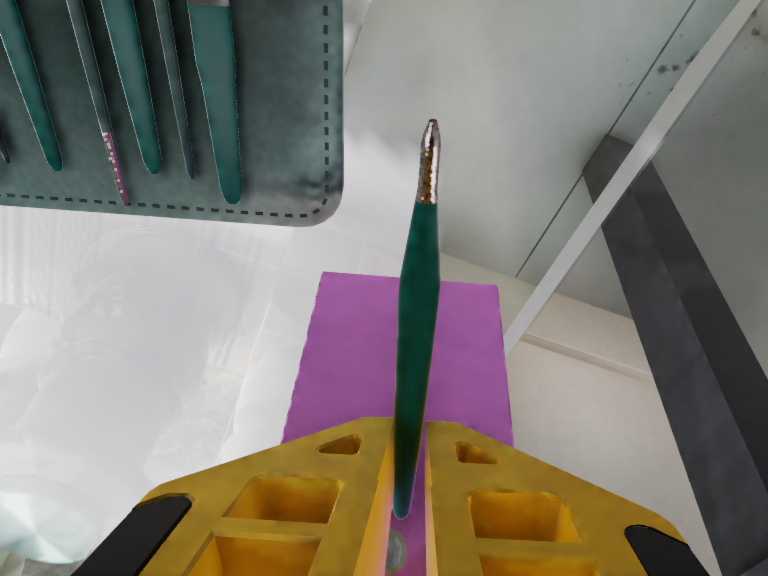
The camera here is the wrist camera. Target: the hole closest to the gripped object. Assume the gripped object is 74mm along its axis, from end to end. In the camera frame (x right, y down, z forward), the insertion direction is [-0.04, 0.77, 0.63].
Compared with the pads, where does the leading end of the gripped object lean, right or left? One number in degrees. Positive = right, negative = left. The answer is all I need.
-3
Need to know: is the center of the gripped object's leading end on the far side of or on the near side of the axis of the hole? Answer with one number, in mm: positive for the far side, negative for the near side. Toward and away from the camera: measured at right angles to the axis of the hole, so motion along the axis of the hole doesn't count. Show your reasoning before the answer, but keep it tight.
Leading end at (400, 516), hole at (376, 549)
Gap along the axis ≈ 8.1 mm
Pushed straight in, it lands at (398, 540)
Its miss has a component of 10.8 px to the far side
Scale that way ≈ 5.23 px/mm
Offset = 10.8 / 5.23 = 2.1 mm
Answer: 2.1
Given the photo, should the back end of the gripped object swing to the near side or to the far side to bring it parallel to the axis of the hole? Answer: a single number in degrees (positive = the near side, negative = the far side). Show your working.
If it were straight, the gripped object would be seen about 31° from end-on
It's seen about 30° from end-on
Its back end leans 31 - 30 = 1° to the near side, so its leading end points to the far side
Answer: -1
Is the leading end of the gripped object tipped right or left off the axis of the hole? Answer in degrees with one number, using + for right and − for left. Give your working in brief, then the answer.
Leading end at (400, 516)
50 mm back along its center line: (419, 302)
If it were straight, that would be at (425, 295)
The difference has a component of 5.8 px left
At about 8.14 px/mm, that's 5.8 / 8.14 = 0.7 mm
Its back end leans asin(0.7 / 50) = 1° that way, so its leading end points right
Answer: 1
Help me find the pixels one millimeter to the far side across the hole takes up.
5.3
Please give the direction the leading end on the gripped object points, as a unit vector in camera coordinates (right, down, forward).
[-0.03, 0.76, 0.65]
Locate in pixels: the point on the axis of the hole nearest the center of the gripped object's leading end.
(378, 524)
